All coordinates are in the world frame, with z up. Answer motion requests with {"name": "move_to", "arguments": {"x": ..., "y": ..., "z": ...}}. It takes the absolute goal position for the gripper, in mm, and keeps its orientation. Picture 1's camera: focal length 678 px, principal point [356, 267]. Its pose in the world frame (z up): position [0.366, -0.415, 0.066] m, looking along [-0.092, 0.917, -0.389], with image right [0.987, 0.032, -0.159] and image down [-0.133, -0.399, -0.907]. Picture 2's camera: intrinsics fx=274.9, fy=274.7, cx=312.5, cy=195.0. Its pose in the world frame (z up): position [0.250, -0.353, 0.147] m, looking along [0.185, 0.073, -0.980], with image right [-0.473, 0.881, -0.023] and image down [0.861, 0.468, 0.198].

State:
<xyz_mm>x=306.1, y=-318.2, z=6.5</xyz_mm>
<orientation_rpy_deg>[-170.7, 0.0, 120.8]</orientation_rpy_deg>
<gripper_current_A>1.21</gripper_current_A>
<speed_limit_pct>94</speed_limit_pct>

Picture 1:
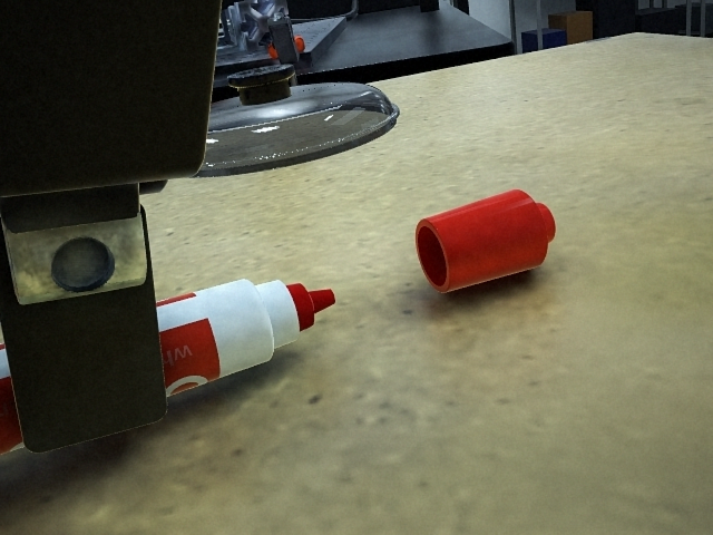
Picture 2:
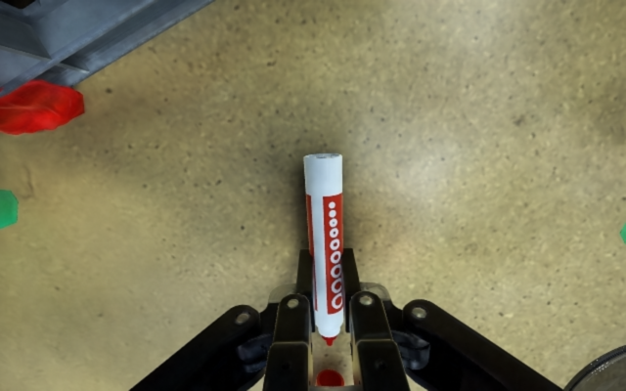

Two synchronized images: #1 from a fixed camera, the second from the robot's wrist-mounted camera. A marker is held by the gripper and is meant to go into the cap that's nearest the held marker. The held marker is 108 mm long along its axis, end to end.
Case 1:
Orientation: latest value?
[-170.7, 0.0, 120.8]
